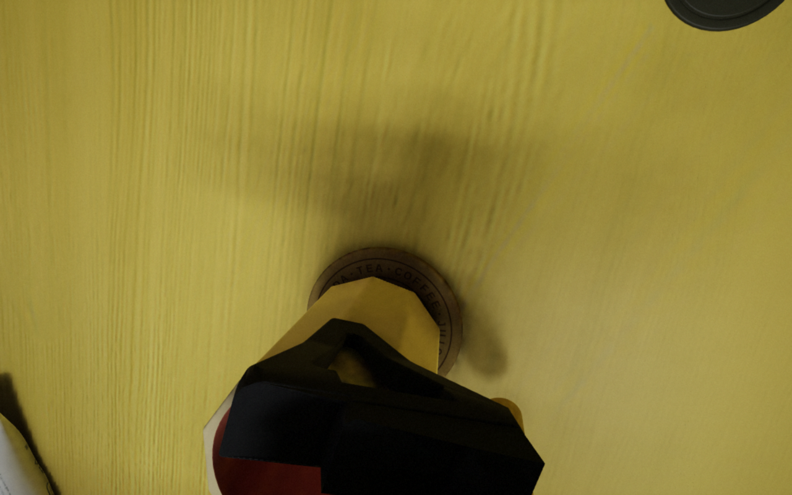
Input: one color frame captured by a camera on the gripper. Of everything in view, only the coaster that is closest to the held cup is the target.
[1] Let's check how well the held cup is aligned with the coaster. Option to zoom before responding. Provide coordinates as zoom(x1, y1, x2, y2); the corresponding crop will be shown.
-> zoom(190, 105, 580, 495)
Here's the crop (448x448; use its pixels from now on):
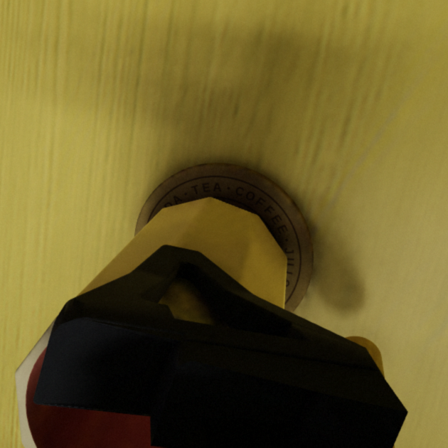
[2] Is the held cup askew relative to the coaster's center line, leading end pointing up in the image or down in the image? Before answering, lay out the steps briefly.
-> Leading end at [209, 271]
50 mm back along its center line: [185, 326]
If it were straight, that would be at [177, 322]
The difference has a component of 3.4 px down in the image
At about 2.22 px/mm, that's 3.4 / 2.22 = 1.5 mm
Its back end leans asin(1.5 / 50) = 2° that way, so its leading end points up in the image
So: up
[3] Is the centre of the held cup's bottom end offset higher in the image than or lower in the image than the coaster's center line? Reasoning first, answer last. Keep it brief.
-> Leading end at [209, 271], coaster at [219, 255]
Gap along the axis ≈ 8.7 mm
Pushed straight on, it lands at [214, 264]
Its miss has a component of 10.3 px down in the image
Scale that way ≈ 1.78 px/mm
Offset = 10.3 / 1.78 = 5.8 mm
So: lower
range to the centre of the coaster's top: 25.1 cm
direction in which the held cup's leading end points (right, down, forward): [0.15, -0.23, 0.96]
